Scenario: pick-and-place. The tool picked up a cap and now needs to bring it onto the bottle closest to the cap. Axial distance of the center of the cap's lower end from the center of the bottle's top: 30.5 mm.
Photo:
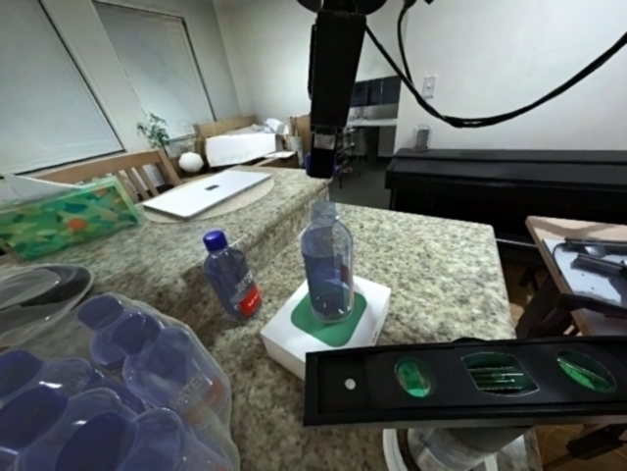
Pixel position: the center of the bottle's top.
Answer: (323, 205)
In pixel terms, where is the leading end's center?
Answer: (321, 173)
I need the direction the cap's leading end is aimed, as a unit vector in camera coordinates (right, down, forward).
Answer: [0.07, 0.87, 0.49]
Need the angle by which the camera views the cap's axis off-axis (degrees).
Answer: 77 degrees
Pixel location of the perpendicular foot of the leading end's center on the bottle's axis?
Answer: (321, 176)
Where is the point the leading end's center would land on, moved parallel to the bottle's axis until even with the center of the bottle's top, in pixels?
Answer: (323, 200)
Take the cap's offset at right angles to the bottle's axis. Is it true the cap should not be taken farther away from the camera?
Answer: Yes
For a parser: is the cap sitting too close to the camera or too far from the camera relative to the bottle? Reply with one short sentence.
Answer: It is too far from the camera.
